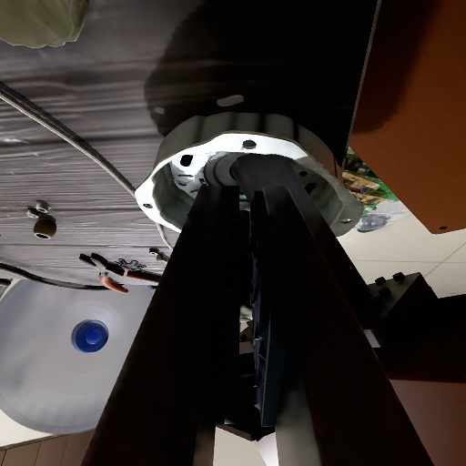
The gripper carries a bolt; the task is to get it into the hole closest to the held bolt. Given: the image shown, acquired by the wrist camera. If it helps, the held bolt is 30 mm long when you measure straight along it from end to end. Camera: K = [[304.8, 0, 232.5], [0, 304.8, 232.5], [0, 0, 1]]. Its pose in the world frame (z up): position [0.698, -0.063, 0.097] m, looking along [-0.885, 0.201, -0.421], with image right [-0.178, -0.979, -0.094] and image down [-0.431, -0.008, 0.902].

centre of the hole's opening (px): (249, 144)
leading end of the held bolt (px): (242, 212)
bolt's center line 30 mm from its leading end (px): (242, 318)
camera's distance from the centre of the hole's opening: 10.4 cm
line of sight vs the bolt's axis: 57.0 degrees
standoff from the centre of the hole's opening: 26.5 mm
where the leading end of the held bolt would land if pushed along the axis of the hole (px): (249, 140)
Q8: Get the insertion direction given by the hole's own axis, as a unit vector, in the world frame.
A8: [0.00, 0.00, -1.00]
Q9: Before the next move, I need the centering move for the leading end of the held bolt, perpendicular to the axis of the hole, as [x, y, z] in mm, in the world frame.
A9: [-1.9, 0.2, 0.0]
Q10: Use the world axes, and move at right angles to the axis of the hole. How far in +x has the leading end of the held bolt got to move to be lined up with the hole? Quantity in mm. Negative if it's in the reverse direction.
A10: -1.9
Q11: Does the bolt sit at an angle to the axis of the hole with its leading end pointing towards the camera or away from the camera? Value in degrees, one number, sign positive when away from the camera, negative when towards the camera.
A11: 4.3
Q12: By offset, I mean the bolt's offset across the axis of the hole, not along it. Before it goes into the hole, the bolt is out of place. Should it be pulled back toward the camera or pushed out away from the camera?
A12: Pushed out
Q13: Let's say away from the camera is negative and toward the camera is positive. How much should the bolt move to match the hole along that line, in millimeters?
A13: -1.9 mm
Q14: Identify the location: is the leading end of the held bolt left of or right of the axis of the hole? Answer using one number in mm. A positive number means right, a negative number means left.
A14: -0.2
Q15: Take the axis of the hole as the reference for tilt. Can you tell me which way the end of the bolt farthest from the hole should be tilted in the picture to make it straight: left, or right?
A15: Left
